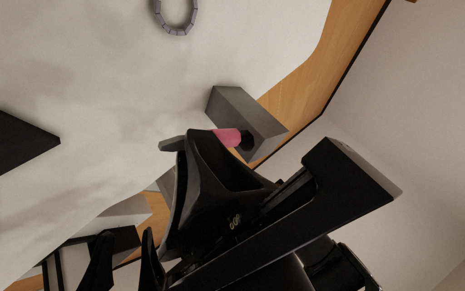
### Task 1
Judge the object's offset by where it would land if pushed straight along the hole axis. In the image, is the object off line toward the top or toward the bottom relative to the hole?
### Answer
Toward the top

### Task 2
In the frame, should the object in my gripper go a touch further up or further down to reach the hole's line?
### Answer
down

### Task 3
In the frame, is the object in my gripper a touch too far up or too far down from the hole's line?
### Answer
up

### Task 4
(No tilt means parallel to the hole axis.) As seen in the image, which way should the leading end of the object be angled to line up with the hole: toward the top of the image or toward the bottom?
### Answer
top

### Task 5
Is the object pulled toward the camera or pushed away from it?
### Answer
pushed

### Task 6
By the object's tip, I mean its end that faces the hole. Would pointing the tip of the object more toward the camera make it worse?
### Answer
No

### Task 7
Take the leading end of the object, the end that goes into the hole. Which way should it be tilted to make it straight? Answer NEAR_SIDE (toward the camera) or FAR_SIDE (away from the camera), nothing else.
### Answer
NEAR_SIDE
